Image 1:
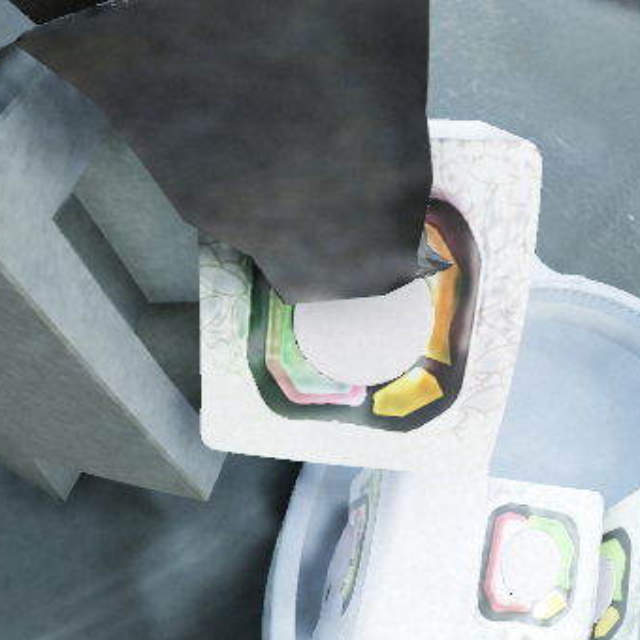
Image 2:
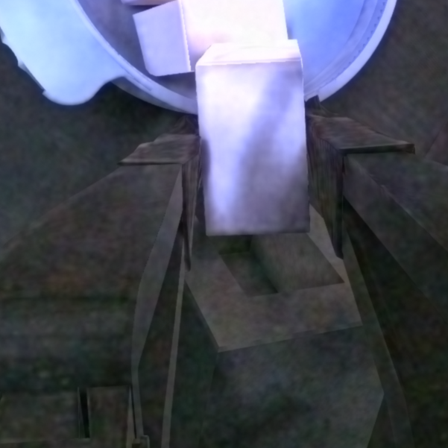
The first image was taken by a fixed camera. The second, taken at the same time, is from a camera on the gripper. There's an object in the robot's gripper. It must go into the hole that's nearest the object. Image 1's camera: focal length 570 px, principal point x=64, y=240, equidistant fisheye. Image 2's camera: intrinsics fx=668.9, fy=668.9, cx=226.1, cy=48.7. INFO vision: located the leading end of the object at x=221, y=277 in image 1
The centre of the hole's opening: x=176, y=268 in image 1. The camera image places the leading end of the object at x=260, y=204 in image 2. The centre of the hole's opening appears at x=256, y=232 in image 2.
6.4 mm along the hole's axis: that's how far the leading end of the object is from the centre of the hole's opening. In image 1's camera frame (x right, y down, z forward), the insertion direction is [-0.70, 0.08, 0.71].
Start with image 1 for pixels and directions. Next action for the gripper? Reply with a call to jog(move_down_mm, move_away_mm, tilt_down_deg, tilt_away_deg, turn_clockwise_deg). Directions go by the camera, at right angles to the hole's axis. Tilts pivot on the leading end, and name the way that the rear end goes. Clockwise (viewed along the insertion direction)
jog(-1.5, -0.9, -6, -17, -28)
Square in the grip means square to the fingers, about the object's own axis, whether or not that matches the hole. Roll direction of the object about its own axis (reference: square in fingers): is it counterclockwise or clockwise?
Clockwise
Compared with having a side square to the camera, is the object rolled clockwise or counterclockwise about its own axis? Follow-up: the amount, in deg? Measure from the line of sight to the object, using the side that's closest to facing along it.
Counterclockwise, 20 degrees
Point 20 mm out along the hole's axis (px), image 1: x=315, y=259
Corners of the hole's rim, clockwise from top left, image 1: x=139, y=94, x=254, y=298, x=204, y=425, x=49, y=220
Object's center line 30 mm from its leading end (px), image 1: x=450, y=288
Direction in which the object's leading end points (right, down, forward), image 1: [-0.88, -0.03, 0.48]
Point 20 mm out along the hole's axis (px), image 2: x=272, y=158
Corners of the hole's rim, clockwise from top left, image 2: x=179, y=189, x=265, y=182, x=346, y=282, x=245, y=297
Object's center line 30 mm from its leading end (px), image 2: x=253, y=79
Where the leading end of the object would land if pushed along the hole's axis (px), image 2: x=255, y=227
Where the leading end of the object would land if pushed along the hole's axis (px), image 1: x=180, y=279
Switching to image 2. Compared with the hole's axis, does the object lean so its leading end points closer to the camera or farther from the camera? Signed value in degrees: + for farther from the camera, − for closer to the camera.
-10
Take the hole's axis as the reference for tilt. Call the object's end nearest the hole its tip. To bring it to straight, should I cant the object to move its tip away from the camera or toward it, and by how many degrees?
Tip away from the camera, 10°
